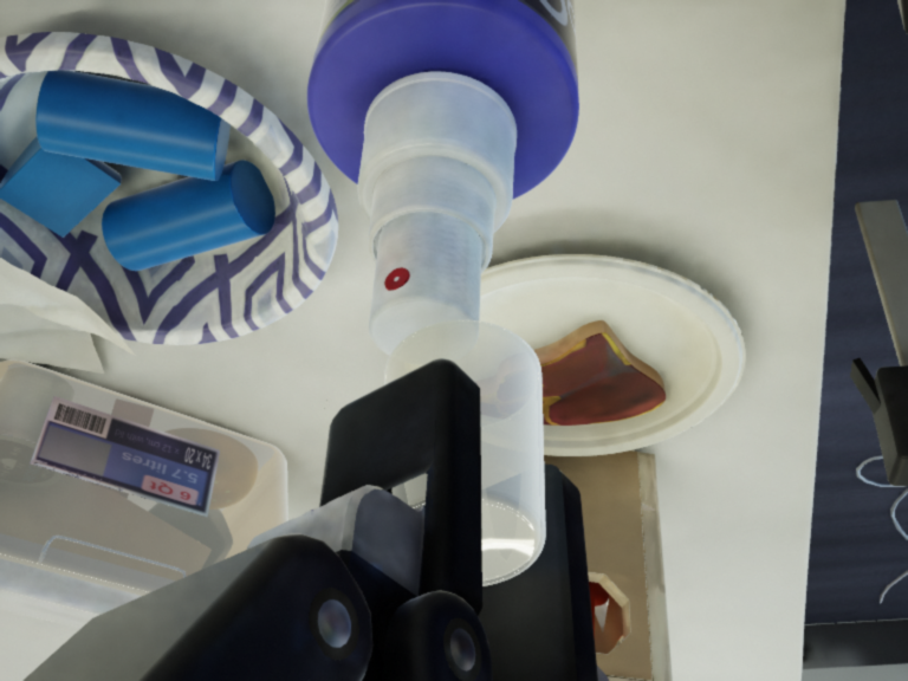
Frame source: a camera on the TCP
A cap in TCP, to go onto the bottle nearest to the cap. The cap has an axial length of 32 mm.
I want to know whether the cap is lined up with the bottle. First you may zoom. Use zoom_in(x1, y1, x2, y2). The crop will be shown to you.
zoom_in(290, 210, 610, 530)
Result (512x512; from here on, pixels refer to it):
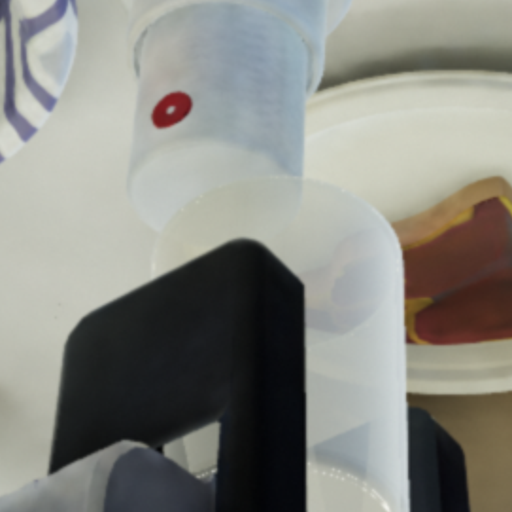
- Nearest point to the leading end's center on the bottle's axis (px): (209, 239)
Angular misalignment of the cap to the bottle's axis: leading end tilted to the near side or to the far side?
Far side
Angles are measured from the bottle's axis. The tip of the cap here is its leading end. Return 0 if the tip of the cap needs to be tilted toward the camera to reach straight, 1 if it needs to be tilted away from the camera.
0
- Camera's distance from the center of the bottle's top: 15.5 cm
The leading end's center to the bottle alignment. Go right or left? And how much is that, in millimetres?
Left, 6.7 mm
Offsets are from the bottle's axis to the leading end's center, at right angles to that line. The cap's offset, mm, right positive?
6.7 mm
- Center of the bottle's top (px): (213, 199)
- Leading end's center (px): (276, 268)
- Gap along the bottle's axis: 4.9 mm
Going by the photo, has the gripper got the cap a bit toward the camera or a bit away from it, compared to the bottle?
A bit away from the camera, 3.9 mm.
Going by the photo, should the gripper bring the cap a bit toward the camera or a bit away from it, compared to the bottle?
A bit toward the camera, 3.9 mm.
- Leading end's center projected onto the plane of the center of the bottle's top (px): (279, 228)
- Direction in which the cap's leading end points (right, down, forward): [0.00, -0.68, 0.74]
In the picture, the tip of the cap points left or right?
left
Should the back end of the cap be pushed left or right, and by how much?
Left, 2.7°
